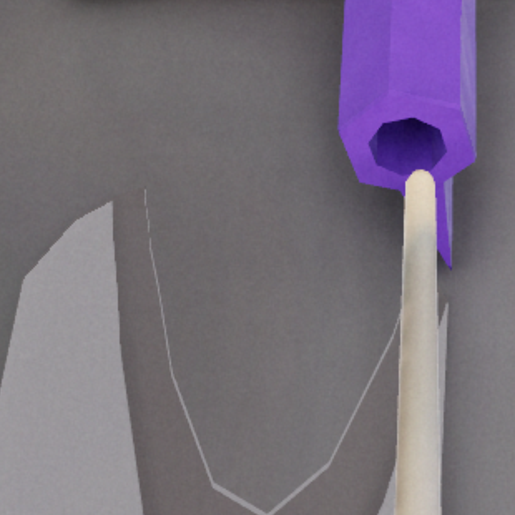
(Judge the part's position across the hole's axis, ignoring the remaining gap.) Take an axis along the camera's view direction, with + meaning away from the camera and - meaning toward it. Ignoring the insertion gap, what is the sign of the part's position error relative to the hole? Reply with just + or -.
-
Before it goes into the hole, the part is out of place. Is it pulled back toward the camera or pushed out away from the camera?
Pulled back
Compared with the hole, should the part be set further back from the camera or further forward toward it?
Further back
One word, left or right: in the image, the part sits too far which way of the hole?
right
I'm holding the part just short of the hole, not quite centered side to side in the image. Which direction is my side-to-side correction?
Leftward.
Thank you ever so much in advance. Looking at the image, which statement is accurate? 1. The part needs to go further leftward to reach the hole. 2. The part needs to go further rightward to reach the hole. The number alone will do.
1
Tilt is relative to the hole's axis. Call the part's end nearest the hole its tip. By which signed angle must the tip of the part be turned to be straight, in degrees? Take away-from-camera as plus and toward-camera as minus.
+2.8°
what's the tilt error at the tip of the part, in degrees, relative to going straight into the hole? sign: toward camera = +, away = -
+2.8°
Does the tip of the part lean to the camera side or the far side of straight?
It leans to the camera side, by 2.8°.
